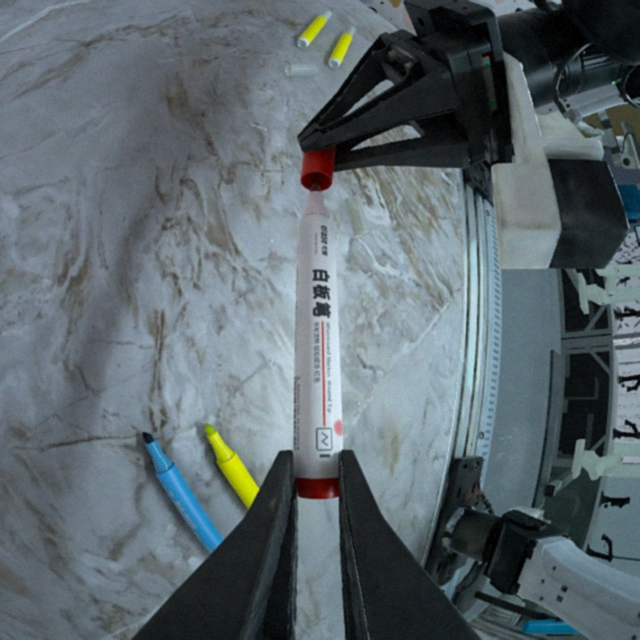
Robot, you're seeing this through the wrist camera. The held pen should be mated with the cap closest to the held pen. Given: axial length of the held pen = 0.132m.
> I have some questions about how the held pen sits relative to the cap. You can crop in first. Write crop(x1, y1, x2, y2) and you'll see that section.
crop(270, 140, 370, 240)
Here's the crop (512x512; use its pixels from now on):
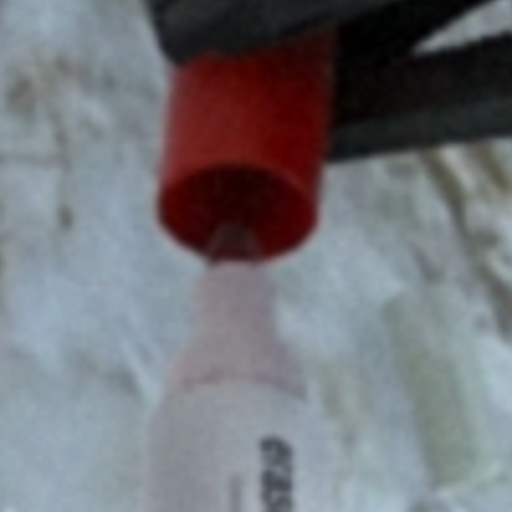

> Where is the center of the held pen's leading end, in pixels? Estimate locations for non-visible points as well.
(233, 231)

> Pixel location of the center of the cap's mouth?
(236, 213)

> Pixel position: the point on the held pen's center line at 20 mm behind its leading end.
(234, 384)

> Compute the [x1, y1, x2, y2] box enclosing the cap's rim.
[166, 165, 307, 258]

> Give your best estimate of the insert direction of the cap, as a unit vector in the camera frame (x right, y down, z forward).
[0.06, -0.95, 0.29]

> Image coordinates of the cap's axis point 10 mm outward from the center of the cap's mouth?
(229, 292)

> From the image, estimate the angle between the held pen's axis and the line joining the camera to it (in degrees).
42

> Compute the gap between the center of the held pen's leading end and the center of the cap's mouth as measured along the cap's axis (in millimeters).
3

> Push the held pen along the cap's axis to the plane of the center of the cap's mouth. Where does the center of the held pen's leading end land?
(235, 210)

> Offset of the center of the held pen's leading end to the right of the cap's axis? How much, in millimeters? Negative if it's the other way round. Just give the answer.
0

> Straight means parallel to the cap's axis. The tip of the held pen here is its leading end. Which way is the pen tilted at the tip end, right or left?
Left

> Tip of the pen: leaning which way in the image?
Left

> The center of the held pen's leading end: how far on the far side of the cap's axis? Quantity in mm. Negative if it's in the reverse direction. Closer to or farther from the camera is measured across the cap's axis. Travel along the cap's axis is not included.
0

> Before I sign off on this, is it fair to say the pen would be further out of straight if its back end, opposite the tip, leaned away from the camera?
No

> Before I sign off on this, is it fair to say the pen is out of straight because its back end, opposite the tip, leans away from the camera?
No

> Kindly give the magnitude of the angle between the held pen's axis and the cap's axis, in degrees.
7
